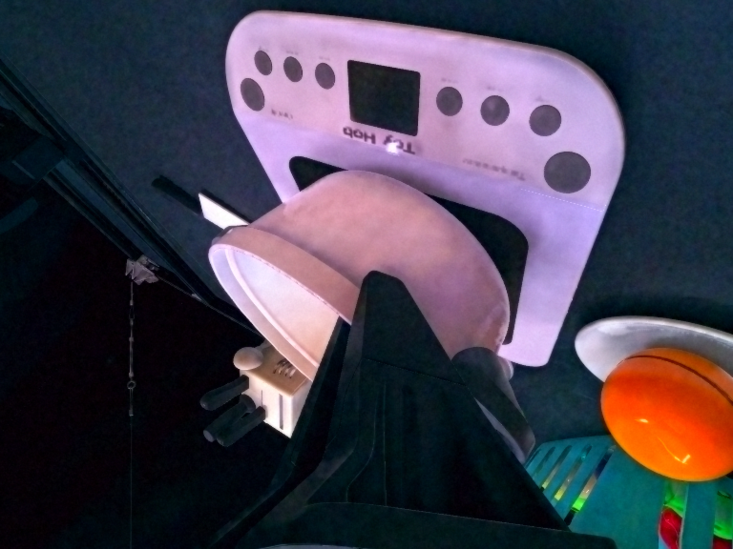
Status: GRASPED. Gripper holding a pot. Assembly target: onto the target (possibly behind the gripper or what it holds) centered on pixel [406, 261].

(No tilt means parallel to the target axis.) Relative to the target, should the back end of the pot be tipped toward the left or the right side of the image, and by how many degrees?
Toward the right side, 7.9 degrees

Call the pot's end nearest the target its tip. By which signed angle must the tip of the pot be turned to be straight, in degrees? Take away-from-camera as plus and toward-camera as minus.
-2.5°

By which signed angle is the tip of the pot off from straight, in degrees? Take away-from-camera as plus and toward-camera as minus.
+2.5°

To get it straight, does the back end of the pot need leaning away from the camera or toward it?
Away from the camera

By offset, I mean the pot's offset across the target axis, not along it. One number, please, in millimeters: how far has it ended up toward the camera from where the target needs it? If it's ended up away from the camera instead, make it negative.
+26.5 mm
